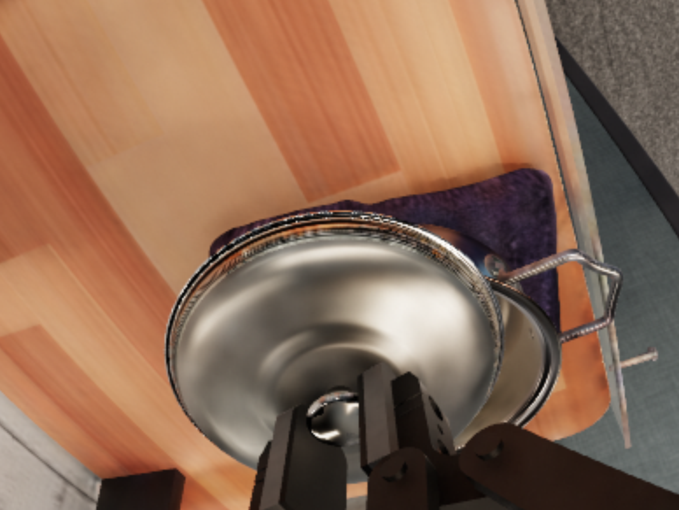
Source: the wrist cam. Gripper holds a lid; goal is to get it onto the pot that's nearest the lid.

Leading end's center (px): (336, 365)
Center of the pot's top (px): (401, 386)
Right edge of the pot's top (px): (554, 367)
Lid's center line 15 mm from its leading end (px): (340, 403)
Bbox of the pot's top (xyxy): [242, 268, 554, 467]
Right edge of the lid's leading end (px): (504, 344)
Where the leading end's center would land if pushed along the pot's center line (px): (335, 335)

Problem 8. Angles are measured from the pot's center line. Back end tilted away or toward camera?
toward

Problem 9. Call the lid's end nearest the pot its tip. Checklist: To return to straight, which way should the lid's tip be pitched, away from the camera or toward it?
The tip should be pitched 10.6° toward the camera.

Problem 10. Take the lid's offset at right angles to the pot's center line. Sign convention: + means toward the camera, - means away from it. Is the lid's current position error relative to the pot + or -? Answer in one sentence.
The error is +.

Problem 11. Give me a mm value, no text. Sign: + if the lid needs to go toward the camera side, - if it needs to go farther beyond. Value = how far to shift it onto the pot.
-25

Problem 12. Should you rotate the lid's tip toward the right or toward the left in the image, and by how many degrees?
Toward the right, 2.7°

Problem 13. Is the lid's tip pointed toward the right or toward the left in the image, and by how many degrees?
Toward the left, 2.7°
